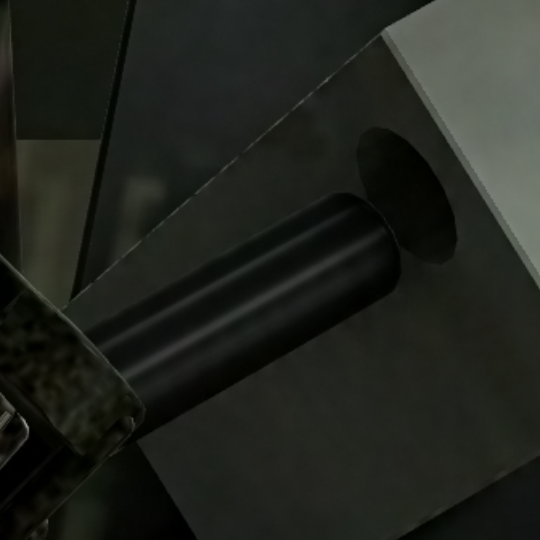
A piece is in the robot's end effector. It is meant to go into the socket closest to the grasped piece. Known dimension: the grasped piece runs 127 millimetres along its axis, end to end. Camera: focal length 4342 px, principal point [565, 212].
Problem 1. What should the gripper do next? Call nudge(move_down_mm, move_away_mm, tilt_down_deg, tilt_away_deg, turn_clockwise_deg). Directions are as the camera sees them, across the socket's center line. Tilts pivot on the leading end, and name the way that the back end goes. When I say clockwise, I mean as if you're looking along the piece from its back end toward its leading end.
nudge(-1.7, -2.5, 1, 2, 0)
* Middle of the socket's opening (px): [406, 195]
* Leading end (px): [372, 237]
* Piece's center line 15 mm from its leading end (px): [245, 309]
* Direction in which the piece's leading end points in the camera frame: [0.74, -0.43, 0.52]
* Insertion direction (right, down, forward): [0.74, -0.45, 0.49]
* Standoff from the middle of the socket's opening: 3.9 mm
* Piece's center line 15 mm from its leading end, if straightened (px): [244, 312]
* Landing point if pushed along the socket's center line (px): [404, 218]
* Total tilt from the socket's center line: 2.1°
